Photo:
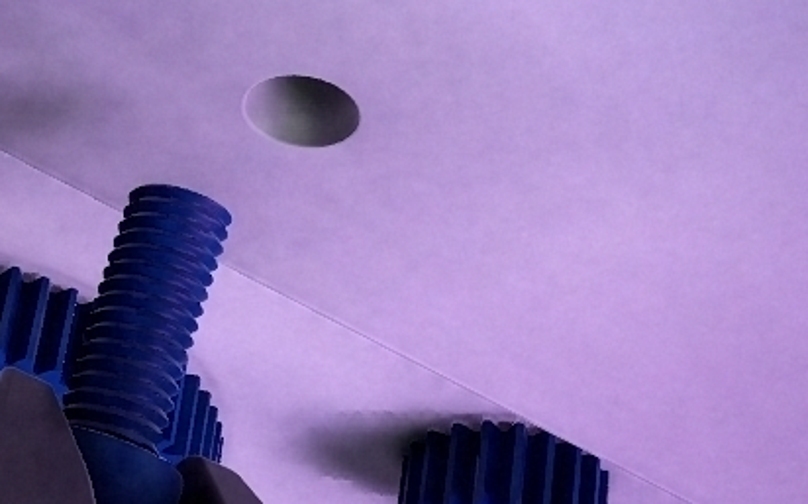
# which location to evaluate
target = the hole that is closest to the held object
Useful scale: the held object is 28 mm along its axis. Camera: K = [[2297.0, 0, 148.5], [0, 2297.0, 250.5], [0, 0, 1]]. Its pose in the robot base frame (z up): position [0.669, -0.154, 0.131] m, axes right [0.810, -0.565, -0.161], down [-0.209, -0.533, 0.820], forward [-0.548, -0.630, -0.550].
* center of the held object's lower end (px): (181,205)
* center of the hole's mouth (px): (301,113)
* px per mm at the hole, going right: 12.7
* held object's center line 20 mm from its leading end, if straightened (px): (138,432)
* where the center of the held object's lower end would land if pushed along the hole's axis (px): (203,91)
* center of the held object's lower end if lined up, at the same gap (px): (283,228)
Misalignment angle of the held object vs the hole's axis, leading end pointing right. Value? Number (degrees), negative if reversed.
7
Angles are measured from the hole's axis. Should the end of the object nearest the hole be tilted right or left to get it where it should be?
left
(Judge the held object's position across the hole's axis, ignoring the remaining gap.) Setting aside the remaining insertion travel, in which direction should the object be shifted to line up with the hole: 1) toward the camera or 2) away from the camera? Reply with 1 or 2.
2
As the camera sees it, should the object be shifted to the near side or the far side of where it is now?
the far side
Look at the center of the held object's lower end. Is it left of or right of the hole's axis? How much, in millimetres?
left, 7.9 mm
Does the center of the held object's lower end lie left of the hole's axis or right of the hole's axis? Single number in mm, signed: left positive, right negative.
7.9
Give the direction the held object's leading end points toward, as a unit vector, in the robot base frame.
[0.26, 0.12, -0.96]
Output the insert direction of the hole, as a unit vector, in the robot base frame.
[0.00, 0.00, -1.00]
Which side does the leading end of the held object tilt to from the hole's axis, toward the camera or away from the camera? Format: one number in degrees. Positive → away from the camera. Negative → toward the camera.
-15
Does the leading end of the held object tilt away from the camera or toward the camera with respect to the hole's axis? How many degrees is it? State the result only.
toward, 15°
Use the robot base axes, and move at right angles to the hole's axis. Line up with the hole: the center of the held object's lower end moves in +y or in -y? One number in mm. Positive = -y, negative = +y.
5.4
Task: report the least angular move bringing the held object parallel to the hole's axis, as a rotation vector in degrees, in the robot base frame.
[-7, 15, 0]
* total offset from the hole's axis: 7.9 mm
